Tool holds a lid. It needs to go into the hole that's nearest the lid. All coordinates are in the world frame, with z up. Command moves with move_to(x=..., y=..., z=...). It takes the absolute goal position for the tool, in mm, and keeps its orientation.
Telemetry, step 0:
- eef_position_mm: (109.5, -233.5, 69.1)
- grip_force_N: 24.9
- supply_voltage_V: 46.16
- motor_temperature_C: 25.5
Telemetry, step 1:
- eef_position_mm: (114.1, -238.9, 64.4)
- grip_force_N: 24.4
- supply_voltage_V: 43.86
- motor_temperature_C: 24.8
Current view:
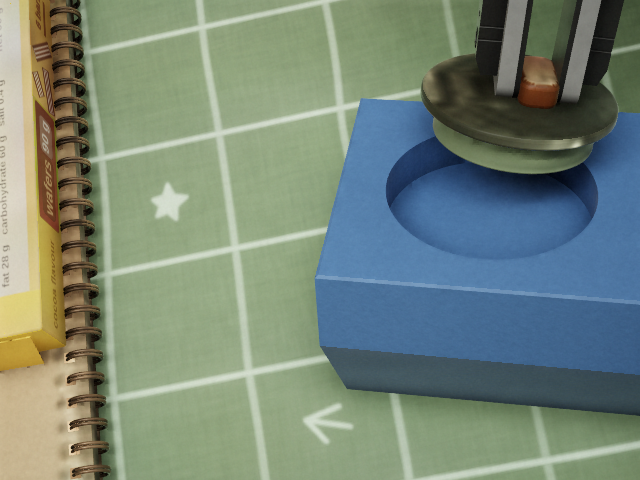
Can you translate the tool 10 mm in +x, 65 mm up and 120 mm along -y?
move_to(x=124.1, y=-358.9, z=129.4)
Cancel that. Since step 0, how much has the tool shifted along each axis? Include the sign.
(4.6, -5.4, -4.7)
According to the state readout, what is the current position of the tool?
(114.1, -238.9, 64.4)
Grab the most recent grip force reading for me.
24.4 N
